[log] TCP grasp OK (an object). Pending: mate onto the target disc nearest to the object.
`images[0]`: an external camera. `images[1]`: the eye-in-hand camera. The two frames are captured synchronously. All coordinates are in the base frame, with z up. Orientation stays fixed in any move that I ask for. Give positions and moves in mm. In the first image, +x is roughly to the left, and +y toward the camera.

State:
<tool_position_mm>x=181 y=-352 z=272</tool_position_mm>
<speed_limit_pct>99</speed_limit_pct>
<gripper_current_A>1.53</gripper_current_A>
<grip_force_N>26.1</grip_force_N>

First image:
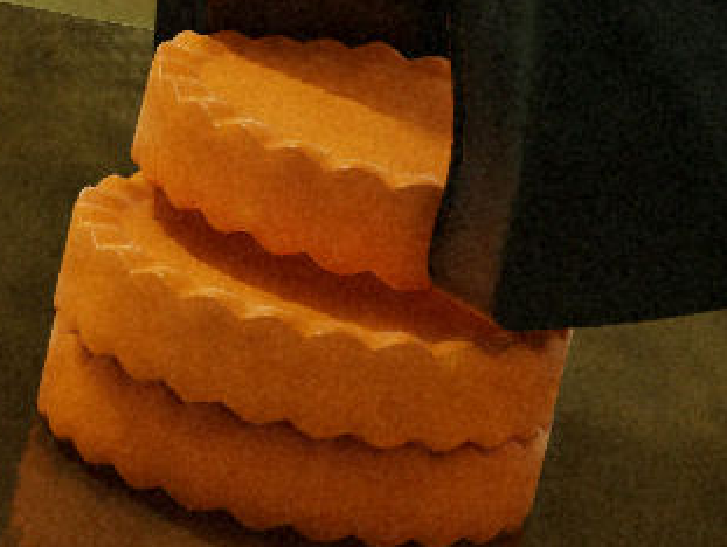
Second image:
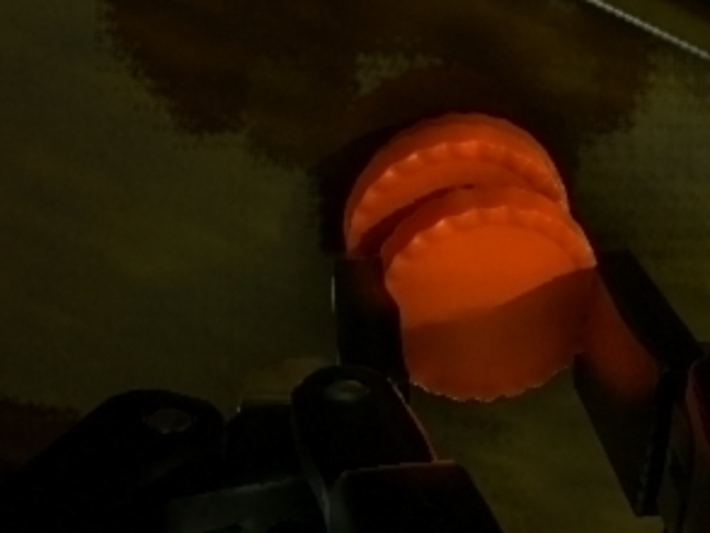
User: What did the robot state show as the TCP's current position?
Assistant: x=181 y=-352 z=272

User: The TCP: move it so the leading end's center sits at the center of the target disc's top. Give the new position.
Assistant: x=184 y=-346 z=270

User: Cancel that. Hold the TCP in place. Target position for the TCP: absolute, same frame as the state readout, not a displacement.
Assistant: x=181 y=-352 z=272
